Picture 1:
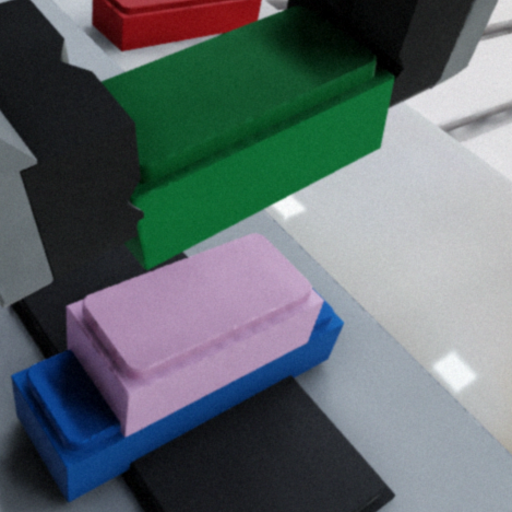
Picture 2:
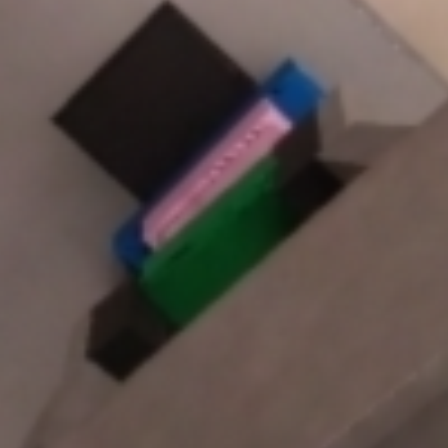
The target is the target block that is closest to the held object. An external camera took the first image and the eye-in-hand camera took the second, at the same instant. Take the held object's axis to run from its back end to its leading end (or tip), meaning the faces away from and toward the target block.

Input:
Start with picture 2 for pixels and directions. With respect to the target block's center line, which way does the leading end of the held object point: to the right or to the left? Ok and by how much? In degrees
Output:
right, 11°
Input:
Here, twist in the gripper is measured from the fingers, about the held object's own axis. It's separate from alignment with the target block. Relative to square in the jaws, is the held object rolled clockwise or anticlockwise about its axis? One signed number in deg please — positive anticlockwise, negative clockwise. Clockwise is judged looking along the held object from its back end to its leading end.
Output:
-1
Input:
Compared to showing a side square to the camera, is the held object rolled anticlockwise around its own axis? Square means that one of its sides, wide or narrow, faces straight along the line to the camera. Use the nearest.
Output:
no
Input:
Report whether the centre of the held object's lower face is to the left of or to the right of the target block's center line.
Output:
right
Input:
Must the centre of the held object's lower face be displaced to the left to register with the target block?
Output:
yes
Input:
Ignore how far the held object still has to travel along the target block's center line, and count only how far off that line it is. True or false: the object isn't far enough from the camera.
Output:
True
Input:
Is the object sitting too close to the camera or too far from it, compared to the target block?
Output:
Too close
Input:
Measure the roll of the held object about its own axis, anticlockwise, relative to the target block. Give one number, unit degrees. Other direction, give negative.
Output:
-1
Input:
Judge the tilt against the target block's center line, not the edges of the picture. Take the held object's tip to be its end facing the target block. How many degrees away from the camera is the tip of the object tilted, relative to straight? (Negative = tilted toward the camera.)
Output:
-5°
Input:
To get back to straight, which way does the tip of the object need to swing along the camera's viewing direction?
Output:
Away from the camera
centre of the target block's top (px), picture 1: (204, 293)
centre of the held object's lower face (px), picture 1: (231, 163)
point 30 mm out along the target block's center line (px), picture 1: (244, 92)
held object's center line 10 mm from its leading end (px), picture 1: (229, 89)
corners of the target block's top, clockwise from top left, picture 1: (76, 296), (259, 228), (319, 289), (133, 376)
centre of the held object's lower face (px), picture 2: (250, 232)
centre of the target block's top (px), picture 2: (239, 208)
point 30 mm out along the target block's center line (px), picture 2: (256, 270)
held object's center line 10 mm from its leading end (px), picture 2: (245, 261)
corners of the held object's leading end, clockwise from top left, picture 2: (145, 258), (287, 134), (359, 204), (214, 325)
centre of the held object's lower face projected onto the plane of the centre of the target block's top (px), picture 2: (240, 195)
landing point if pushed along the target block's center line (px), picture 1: (208, 281)
